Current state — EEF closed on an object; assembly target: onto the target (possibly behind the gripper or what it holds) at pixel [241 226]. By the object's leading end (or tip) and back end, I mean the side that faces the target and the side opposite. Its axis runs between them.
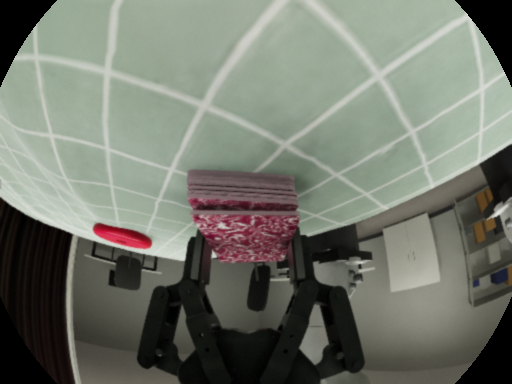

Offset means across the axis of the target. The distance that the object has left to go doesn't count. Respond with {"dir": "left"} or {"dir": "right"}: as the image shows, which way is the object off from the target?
{"dir": "right"}
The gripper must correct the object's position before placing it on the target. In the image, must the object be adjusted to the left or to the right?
To the left
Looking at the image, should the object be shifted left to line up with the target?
Yes
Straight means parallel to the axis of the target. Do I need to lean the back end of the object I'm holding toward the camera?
No.
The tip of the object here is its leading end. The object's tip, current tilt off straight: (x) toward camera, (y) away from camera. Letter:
y
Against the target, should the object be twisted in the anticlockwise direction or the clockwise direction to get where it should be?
clockwise
